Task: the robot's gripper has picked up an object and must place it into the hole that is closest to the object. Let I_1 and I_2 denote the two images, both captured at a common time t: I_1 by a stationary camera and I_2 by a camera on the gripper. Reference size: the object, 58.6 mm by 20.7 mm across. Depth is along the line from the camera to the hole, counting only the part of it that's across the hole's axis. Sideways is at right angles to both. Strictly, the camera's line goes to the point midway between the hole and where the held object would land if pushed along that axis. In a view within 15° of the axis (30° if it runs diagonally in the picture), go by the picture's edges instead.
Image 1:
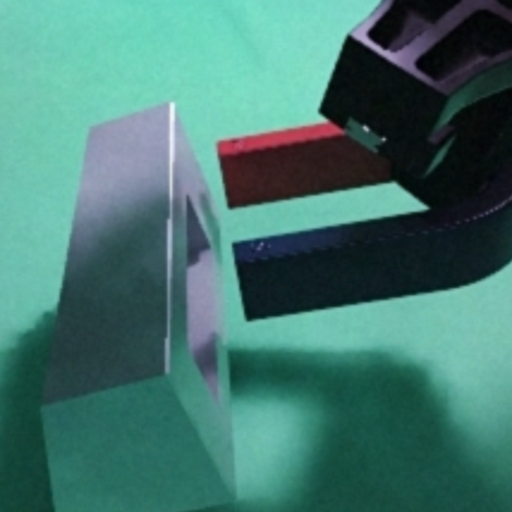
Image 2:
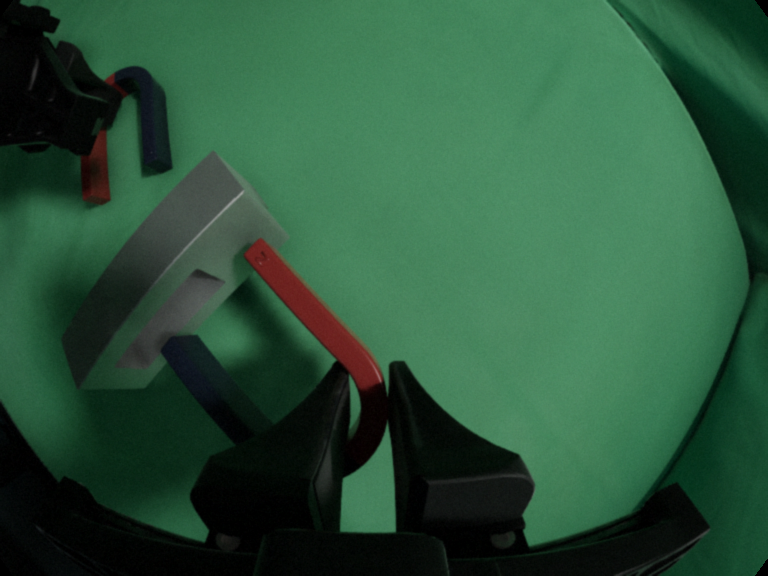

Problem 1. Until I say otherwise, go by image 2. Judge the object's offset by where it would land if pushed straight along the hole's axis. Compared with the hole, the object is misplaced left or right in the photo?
Right
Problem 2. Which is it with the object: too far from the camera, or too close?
Too close to the camera, 10.7 mm.
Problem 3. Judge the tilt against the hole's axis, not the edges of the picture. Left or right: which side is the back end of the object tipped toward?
Right
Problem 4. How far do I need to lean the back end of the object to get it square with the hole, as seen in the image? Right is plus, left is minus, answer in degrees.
-6°
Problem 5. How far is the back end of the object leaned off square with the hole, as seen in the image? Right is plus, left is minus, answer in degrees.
6°
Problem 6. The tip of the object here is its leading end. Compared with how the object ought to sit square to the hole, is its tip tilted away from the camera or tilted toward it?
Toward it
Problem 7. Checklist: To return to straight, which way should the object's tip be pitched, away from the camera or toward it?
The tip should be pitched 8° away from the camera.
